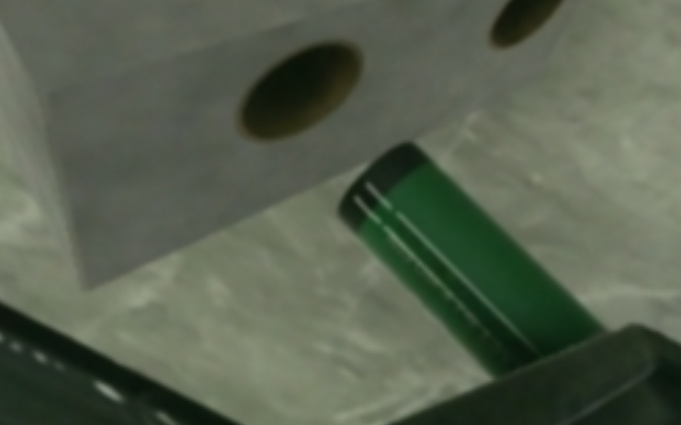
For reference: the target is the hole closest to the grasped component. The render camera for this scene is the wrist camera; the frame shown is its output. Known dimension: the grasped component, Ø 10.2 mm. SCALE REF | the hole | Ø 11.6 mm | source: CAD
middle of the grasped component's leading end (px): x=372, y=176
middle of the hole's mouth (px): x=302, y=93
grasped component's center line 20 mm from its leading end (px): x=526, y=330
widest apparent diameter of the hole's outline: 134 px
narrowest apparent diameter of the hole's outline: 67 px

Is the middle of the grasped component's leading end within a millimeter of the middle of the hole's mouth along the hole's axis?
no
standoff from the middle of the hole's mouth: 7.5 mm
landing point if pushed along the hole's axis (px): x=329, y=119
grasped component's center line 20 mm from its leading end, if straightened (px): x=504, y=351

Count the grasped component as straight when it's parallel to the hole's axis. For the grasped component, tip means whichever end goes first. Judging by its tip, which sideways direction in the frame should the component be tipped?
Right

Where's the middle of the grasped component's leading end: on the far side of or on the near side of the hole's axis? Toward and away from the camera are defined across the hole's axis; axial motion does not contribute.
far side

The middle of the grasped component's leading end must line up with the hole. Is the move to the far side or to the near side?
near side

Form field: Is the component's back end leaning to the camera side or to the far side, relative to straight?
The back end leans 6.4° to the far side.
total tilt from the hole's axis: 9.9°
